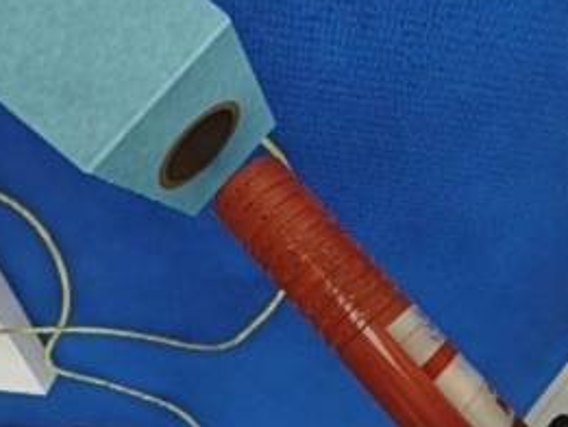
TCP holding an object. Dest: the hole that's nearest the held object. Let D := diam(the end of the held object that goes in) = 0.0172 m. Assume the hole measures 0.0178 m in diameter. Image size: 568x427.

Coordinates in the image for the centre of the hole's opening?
[201, 146]
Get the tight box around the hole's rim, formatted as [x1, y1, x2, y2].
[166, 108, 233, 181]
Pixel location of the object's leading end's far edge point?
[257, 194]
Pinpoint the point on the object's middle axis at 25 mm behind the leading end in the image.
[329, 277]
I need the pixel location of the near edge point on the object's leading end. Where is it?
[232, 171]
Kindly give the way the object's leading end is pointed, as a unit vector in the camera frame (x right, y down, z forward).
[-0.67, -0.72, 0.18]
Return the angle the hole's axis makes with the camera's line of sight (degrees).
69.5
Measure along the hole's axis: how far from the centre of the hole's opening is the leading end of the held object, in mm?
10.8 mm
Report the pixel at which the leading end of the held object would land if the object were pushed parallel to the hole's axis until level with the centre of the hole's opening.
[204, 149]
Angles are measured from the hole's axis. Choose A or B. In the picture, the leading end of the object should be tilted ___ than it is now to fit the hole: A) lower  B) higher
A
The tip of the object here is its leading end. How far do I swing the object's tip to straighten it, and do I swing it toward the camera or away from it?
8.4°, toward the camera
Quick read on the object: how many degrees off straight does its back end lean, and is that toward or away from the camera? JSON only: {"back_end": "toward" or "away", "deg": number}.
{"back_end": "toward", "deg": 8.4}
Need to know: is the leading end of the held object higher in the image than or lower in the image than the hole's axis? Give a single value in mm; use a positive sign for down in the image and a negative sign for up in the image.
0.1
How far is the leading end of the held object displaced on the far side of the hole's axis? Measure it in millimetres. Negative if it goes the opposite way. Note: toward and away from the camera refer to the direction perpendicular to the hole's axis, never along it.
2.5
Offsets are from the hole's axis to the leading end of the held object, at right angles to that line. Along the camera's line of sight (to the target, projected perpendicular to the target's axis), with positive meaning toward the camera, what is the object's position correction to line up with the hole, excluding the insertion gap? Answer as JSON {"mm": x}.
{"mm": 2.5}
